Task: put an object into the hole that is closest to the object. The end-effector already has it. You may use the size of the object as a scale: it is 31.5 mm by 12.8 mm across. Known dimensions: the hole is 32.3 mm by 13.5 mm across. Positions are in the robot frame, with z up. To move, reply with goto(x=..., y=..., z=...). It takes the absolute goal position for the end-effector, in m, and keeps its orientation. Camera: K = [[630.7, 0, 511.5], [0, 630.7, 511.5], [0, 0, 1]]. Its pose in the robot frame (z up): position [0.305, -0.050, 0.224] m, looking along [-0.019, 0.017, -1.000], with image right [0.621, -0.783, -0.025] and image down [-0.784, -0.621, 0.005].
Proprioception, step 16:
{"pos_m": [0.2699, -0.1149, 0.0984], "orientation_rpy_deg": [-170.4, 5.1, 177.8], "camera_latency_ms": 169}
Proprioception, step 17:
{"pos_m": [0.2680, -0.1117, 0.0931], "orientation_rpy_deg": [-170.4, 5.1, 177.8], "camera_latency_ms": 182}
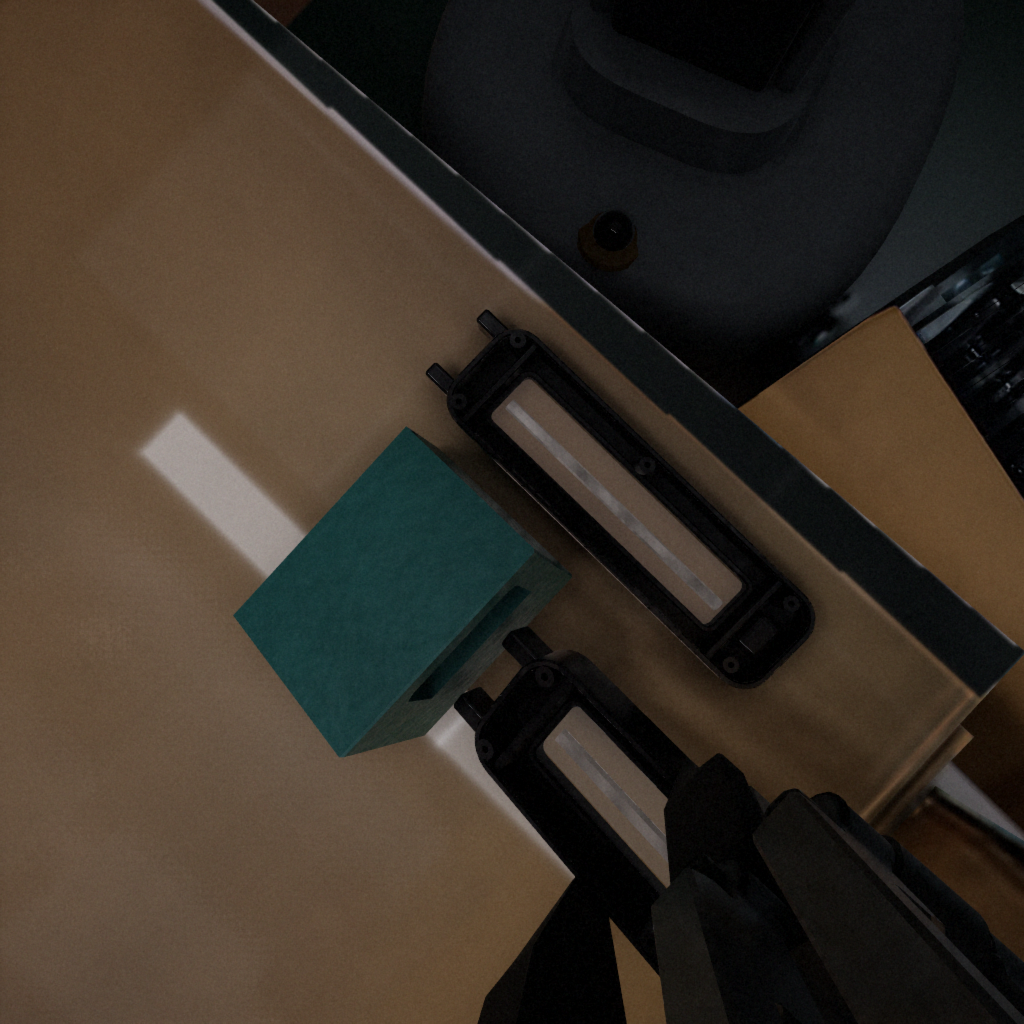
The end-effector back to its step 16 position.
goto(x=0.2699, y=-0.1149, z=0.0984)

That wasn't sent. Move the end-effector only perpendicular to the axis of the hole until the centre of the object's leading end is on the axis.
goto(x=0.2717, y=-0.1071, z=0.1066)
